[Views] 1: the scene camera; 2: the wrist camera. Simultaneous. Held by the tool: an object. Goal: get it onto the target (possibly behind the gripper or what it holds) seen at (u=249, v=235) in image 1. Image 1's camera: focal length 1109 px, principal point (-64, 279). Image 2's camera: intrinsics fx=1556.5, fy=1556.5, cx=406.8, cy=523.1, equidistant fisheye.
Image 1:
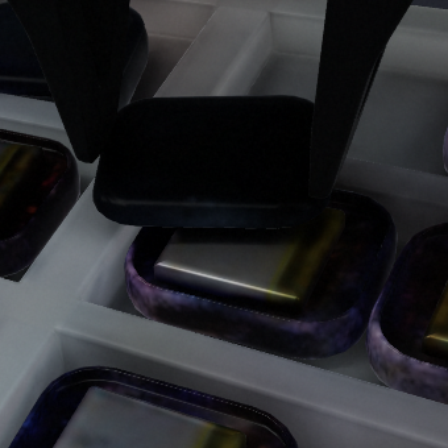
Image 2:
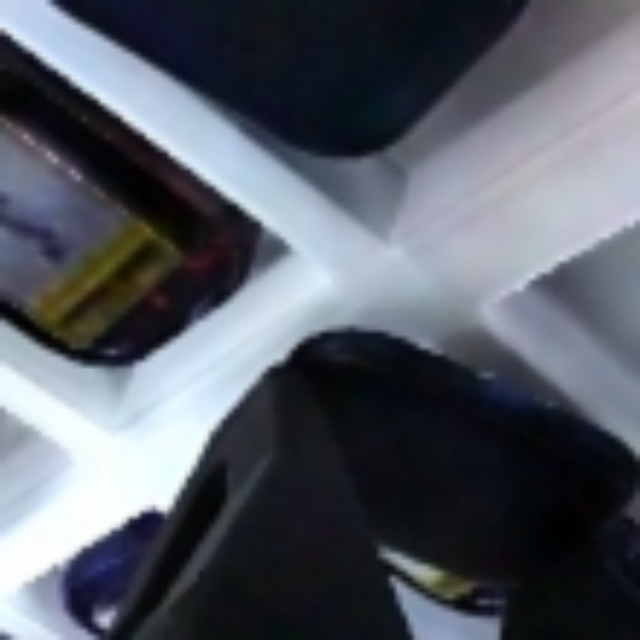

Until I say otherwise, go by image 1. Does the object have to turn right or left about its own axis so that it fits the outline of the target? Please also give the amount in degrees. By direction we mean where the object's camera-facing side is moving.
18° left
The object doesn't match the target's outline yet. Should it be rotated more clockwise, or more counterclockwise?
It should be rotated more clockwise.
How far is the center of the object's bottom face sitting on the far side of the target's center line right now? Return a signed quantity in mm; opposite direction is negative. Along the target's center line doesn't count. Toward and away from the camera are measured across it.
17.9
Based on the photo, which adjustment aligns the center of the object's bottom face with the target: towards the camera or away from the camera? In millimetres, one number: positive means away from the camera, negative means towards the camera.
-17.9
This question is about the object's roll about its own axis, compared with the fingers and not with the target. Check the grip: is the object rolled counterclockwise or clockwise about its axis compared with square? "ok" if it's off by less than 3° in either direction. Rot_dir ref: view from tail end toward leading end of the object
Counterclockwise
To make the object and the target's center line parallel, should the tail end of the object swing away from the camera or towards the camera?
Away
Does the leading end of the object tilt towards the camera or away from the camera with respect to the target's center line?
Away
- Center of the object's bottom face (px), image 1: (211, 161)
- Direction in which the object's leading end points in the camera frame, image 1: [0.21, 0.68, 0.70]
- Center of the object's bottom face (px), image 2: (434, 463)
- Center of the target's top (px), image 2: (437, 524)
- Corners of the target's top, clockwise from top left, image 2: (293, 502), (428, 430), (582, 547), (444, 605)
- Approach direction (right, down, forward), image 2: [0.18, -0.80, 0.58]
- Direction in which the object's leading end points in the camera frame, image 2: [0.18, -0.82, 0.55]
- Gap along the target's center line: 4.5 mm
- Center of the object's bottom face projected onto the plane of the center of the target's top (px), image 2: (440, 435)
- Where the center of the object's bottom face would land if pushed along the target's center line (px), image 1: (212, 178)
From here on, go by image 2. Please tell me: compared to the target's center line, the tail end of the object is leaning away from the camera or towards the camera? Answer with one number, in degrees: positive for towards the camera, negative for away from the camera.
-2
